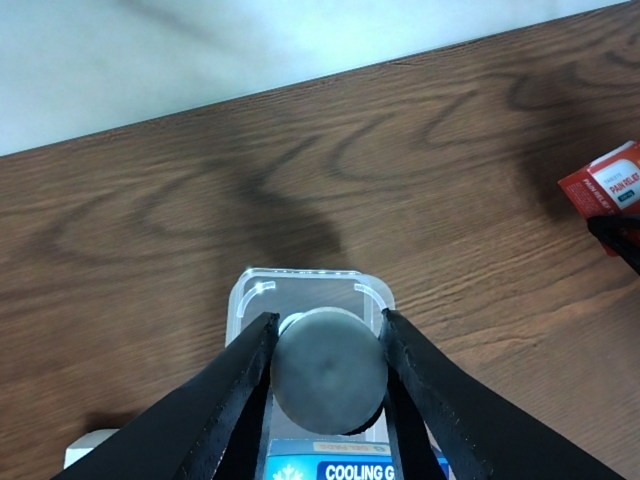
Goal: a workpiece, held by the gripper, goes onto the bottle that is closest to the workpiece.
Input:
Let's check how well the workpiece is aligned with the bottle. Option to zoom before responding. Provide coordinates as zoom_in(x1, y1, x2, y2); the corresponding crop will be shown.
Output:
zoom_in(230, 170, 540, 480)
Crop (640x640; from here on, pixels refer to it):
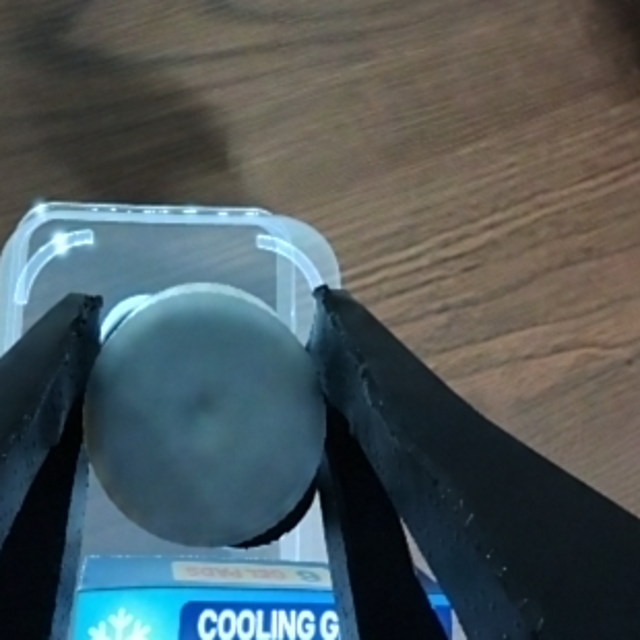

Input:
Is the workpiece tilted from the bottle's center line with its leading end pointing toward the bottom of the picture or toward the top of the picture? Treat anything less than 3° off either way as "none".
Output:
none

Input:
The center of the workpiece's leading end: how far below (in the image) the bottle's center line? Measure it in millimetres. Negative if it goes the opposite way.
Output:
-12

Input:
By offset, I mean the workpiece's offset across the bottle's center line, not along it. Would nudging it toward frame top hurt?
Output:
Yes

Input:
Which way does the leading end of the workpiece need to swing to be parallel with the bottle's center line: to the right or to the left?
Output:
left

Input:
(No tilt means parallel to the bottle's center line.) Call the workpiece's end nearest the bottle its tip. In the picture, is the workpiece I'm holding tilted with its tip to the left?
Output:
No
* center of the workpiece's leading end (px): (204, 390)
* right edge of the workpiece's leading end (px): (310, 391)
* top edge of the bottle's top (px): (243, 376)
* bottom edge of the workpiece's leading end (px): (204, 503)
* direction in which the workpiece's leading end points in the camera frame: [0.03, 0.15, 0.99]
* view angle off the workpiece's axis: 12°
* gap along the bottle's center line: 7 mm
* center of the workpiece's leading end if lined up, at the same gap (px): (254, 477)
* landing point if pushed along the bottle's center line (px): (197, 381)
